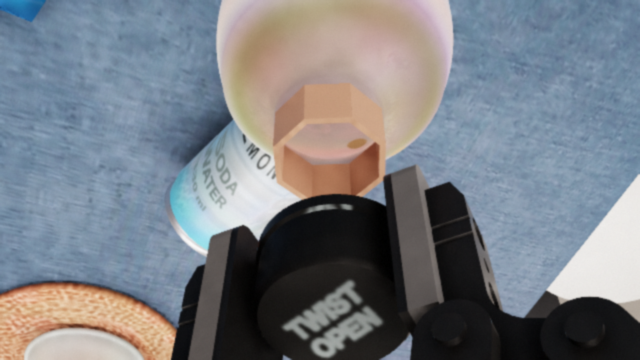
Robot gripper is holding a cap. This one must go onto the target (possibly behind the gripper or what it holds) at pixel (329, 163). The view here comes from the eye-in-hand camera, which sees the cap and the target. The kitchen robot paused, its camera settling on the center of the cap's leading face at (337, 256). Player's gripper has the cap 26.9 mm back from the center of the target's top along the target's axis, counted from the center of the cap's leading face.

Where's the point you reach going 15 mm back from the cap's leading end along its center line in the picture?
(337, 311)
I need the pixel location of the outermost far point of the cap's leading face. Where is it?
(338, 310)
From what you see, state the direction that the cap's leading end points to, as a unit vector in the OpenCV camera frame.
[0.02, -0.61, 0.79]
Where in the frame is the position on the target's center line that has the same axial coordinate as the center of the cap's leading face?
(332, 246)
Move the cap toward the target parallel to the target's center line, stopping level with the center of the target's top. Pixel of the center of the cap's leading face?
(334, 172)
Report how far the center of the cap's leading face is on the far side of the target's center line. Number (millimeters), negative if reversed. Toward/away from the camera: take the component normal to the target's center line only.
2.8
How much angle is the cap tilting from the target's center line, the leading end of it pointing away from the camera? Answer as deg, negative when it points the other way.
2
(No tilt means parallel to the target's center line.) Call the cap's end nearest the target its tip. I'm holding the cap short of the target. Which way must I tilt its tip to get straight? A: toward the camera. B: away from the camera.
A
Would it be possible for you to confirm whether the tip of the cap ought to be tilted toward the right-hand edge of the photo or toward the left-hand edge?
It ought to be tilted toward the left-hand edge.
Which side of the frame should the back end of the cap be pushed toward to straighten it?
Right
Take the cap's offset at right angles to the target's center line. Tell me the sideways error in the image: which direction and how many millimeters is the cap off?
Right, 1.0 mm
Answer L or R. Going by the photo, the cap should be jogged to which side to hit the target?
L
